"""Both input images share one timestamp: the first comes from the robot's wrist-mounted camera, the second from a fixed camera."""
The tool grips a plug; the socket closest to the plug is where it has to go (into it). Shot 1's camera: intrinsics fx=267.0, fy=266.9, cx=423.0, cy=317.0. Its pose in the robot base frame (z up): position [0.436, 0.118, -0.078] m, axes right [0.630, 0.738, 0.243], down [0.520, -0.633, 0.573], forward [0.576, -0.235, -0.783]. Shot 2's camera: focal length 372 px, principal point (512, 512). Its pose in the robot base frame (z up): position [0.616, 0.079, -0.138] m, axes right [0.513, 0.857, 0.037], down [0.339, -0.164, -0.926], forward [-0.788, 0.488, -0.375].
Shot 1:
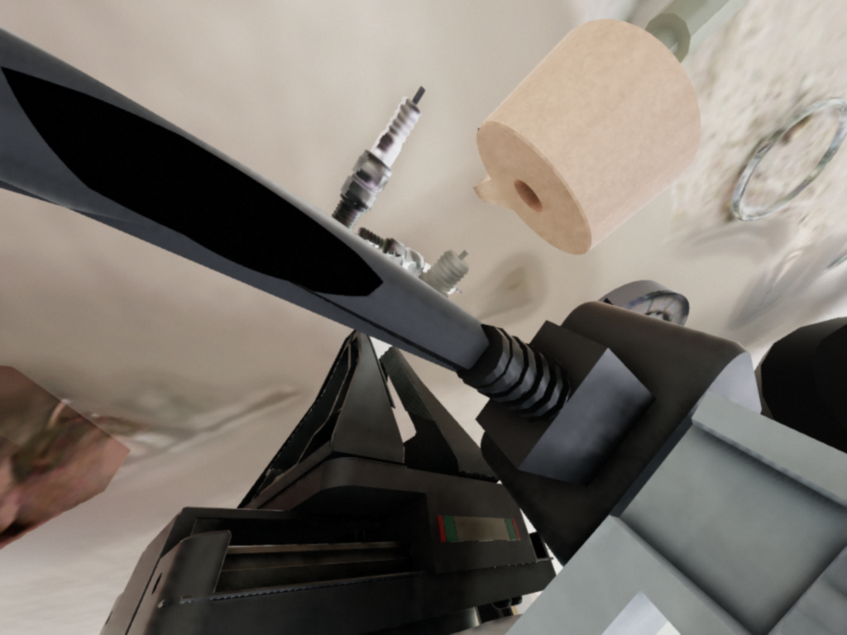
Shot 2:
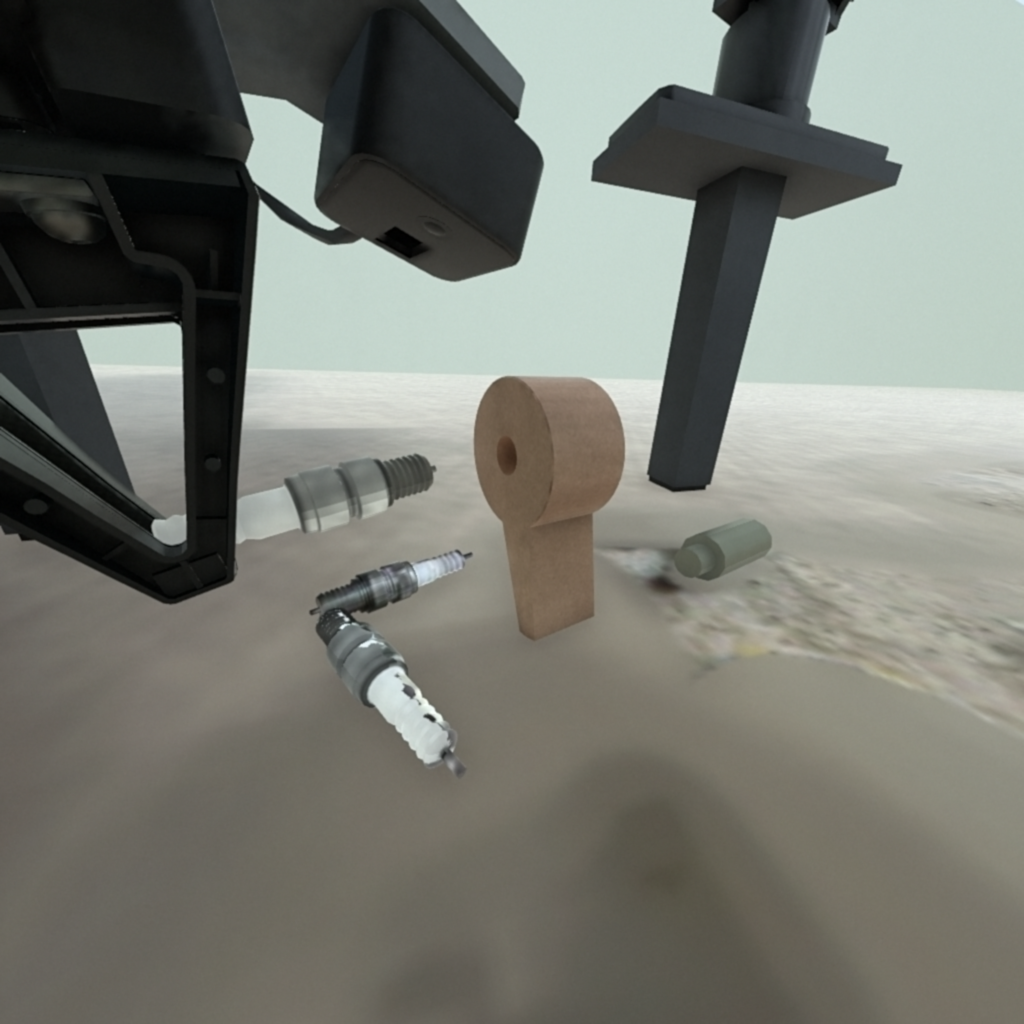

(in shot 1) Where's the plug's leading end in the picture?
(467, 251)
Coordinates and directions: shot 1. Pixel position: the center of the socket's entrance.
(527, 196)
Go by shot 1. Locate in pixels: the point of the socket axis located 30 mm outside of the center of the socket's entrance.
(465, 252)
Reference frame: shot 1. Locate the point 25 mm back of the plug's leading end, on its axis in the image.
(426, 293)
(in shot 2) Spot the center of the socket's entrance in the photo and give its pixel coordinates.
(506, 455)
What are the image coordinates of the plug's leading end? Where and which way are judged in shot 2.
(436, 468)
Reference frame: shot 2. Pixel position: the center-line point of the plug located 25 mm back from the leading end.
(365, 487)
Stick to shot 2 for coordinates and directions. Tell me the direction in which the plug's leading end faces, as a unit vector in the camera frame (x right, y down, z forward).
[0.77, -0.31, 0.57]
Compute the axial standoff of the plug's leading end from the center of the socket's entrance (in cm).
2.91
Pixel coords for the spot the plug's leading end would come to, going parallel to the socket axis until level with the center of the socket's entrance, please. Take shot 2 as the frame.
(507, 460)
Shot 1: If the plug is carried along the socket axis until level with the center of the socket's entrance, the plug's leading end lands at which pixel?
(526, 196)
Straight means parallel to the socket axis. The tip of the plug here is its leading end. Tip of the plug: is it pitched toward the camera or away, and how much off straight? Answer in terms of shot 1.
Toward, 9°
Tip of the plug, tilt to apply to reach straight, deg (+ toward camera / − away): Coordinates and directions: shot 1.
-9°
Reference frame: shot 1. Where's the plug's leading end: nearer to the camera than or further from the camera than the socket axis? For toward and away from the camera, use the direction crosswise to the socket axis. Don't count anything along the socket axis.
Further
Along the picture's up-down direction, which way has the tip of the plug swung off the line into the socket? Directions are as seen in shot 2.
Upward
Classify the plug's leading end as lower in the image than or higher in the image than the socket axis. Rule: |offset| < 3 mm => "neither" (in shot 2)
neither
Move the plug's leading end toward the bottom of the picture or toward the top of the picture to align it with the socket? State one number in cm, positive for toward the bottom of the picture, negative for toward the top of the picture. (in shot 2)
-0.16
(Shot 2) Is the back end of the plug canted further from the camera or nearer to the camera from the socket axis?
Nearer
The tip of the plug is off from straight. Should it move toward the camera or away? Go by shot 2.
toward
